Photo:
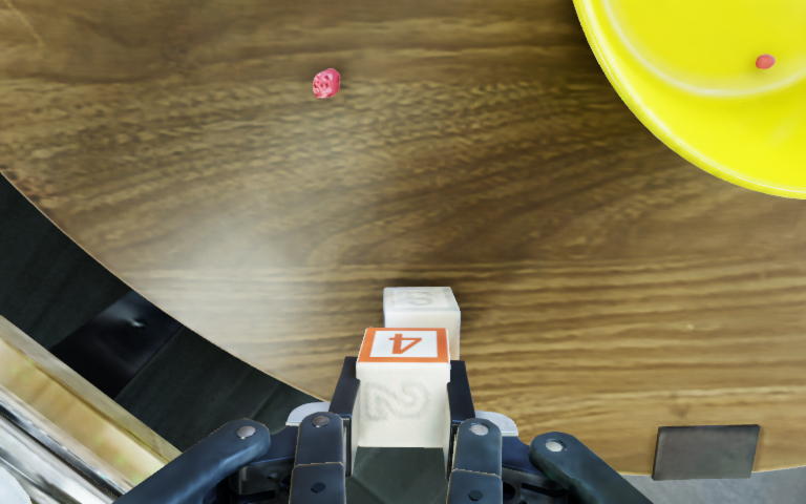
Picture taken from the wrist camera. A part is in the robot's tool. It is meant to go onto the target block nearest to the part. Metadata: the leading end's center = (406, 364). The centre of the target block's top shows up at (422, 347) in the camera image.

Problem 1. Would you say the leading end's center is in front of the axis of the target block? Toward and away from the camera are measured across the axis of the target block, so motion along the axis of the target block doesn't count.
No

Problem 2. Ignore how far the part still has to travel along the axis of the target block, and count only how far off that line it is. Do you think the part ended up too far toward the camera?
No

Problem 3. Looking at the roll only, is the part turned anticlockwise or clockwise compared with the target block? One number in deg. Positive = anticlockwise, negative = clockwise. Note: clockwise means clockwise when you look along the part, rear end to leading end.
-0.4

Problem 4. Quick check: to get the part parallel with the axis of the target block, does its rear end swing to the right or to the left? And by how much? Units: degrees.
Right, 5.2°

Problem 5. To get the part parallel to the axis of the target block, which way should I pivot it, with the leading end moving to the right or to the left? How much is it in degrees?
Left, 5.2°

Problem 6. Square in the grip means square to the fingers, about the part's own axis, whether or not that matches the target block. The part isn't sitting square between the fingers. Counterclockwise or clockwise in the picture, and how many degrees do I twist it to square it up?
Clockwise, 1.7°

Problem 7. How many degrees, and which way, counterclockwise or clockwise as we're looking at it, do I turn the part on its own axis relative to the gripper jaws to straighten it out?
1.7 degrees clockwise

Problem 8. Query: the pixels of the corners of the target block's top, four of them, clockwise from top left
(384, 312), (461, 310), (459, 381), (384, 383)

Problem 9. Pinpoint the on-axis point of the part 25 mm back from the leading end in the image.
(403, 398)

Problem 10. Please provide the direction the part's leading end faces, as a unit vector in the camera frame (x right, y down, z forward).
[0.04, -0.24, 0.97]

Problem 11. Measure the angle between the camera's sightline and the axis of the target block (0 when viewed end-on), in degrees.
23.9°

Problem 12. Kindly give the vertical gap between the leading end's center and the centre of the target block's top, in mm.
6 mm

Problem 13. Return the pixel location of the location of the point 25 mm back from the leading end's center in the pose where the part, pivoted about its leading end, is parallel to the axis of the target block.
(410, 398)

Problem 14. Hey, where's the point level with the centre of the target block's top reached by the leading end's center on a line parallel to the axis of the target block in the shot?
(405, 357)
